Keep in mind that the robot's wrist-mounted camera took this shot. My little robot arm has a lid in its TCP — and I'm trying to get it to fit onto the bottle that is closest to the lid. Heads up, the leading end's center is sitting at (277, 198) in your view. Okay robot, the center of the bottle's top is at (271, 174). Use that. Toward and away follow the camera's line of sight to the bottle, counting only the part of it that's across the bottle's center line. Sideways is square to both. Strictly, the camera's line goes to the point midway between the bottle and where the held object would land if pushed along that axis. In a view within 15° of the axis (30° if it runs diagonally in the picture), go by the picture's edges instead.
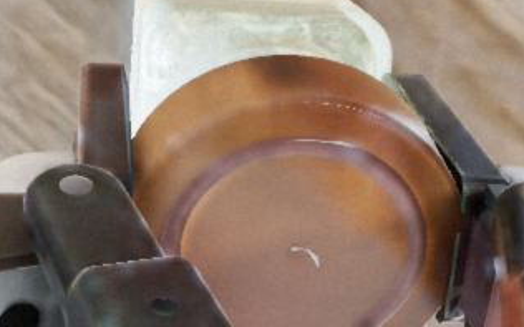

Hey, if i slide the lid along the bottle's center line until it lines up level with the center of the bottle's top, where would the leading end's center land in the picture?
(270, 178)
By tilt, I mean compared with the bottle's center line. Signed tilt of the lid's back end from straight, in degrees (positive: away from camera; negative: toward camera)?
+15°
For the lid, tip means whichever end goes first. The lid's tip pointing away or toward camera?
toward
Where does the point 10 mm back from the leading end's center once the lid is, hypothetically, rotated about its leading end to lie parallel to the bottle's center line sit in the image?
(287, 223)
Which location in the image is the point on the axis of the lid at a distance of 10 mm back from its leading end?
(290, 241)
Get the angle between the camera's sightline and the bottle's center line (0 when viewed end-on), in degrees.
19 degrees
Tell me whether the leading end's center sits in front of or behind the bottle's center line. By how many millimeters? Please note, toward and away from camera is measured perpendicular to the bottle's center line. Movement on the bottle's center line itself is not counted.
Behind, 1 mm
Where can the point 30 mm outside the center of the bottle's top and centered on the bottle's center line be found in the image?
(301, 252)
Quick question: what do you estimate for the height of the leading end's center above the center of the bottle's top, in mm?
9 mm
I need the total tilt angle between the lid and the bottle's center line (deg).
15 degrees
